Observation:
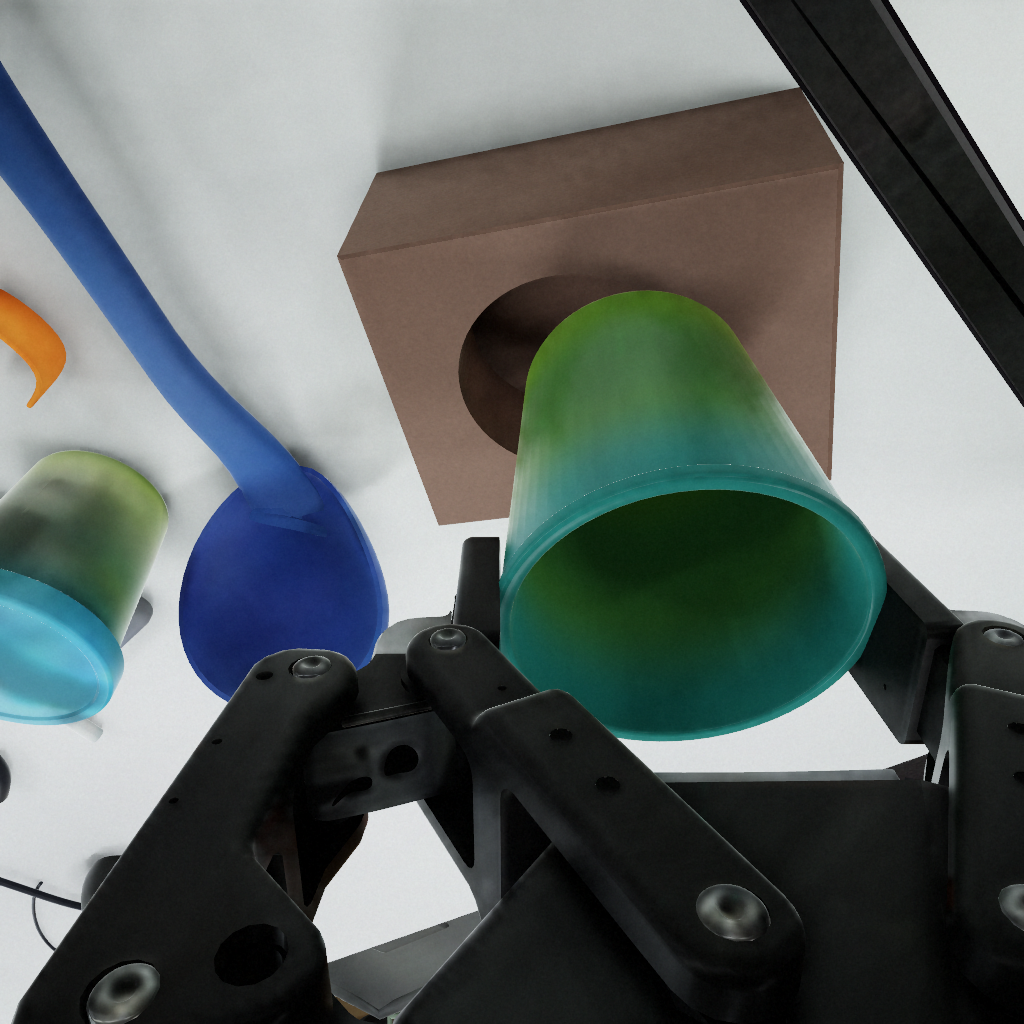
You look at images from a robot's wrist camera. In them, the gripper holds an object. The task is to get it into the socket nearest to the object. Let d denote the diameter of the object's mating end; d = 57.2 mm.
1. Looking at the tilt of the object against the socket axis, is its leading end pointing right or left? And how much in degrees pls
Left, 5 degrees

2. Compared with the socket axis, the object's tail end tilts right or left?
Right

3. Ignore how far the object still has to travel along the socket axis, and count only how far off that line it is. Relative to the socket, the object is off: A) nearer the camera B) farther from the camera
A

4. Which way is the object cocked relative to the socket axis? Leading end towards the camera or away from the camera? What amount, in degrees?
Away, 2 degrees

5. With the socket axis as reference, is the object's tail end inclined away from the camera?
No

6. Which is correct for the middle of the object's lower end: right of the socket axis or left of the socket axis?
Right

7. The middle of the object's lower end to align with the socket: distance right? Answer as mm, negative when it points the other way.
-15

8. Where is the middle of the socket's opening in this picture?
(571, 379)

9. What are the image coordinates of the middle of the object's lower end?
(634, 387)

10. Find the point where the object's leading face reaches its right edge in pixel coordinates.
(742, 379)

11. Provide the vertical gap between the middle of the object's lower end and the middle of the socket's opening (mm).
12 mm

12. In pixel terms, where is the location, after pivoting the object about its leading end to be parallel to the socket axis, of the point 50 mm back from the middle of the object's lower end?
(644, 533)

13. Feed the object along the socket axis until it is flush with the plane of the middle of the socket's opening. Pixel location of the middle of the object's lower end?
(632, 359)

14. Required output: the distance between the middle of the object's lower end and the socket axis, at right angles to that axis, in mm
16 mm
